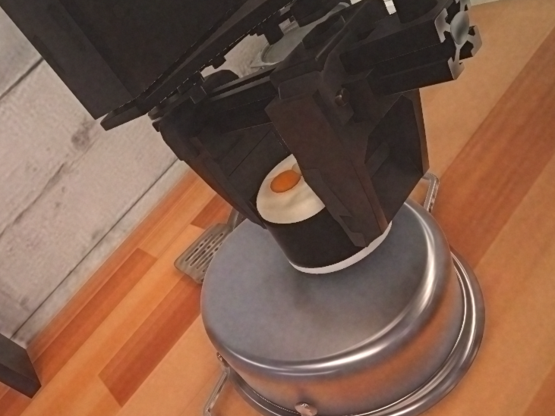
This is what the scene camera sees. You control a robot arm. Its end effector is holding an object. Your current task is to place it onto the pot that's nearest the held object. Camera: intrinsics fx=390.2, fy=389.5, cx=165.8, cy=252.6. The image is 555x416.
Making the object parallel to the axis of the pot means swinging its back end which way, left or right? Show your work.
Bottom at (337, 232)
10 mm back along its center line: (325, 209)
If it were straight, that would be at (328, 211)
The difference has a component of 1.6 px left
At about 3.44 px/mm, that's 1.6 / 3.44 = 0.5 mm
Its back end leans asin(0.5 / 10) = 3° that way, so its bottom points right
Answer: Right
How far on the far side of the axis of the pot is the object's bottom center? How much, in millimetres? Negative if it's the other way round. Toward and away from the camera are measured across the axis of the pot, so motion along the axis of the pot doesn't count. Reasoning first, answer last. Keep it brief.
Bottom at (337, 232), pot at (300, 262)
Gap along the axis ≈ 8.7 mm
Pushed straight on, it lands at (345, 248)
Its miss has a component of 5.9 px toward the camera
Scale that way ≈ 2.13 px/mm
Offset = 5.9 / 2.13 = 2.8 mm
Answer: -2.8
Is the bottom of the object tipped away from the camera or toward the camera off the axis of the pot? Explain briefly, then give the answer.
If it were straight, the object would be seen about 45° from end-on
It's seen about 55° from end-on
Its back end leans 55 - 45 = 10° away from the camera, so its bottom points toward the camera
Answer: Toward
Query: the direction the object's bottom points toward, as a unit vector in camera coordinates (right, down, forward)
[0.59, 0.70, 0.41]
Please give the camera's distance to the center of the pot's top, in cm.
14.8 cm
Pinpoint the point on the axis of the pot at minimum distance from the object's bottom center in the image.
(291, 247)
